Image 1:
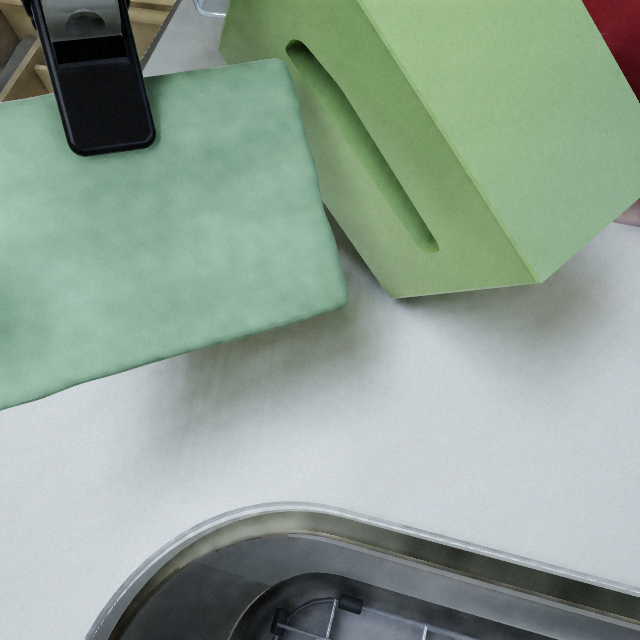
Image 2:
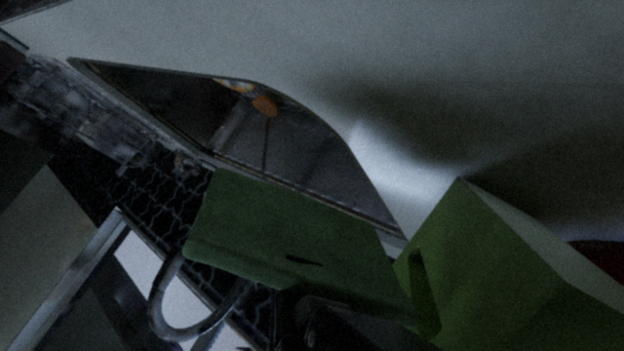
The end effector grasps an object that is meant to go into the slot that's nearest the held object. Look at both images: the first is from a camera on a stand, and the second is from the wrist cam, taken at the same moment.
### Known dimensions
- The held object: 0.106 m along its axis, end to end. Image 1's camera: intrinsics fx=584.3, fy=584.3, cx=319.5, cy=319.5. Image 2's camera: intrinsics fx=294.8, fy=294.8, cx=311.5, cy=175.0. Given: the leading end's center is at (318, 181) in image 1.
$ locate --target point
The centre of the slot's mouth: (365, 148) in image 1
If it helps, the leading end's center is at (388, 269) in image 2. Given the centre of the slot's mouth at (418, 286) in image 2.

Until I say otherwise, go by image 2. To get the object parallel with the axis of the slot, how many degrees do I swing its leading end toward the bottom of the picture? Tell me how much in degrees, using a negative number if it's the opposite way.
+10
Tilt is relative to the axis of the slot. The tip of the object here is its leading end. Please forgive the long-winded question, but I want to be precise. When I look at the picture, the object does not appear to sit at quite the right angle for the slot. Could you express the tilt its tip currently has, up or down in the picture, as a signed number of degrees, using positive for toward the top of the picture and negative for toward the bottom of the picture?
+10°
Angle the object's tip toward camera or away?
toward
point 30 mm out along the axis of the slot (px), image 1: (290, 202)
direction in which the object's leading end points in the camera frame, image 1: [0.91, -0.28, 0.30]
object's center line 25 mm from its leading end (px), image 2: (350, 255)
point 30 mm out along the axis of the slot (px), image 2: (370, 258)
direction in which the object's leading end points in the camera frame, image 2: [0.89, 0.36, 0.26]
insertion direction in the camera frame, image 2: [0.86, 0.50, -0.07]
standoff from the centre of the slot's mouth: 18.6 mm
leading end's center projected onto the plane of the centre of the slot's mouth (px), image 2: (419, 286)
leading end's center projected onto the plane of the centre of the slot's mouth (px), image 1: (364, 148)
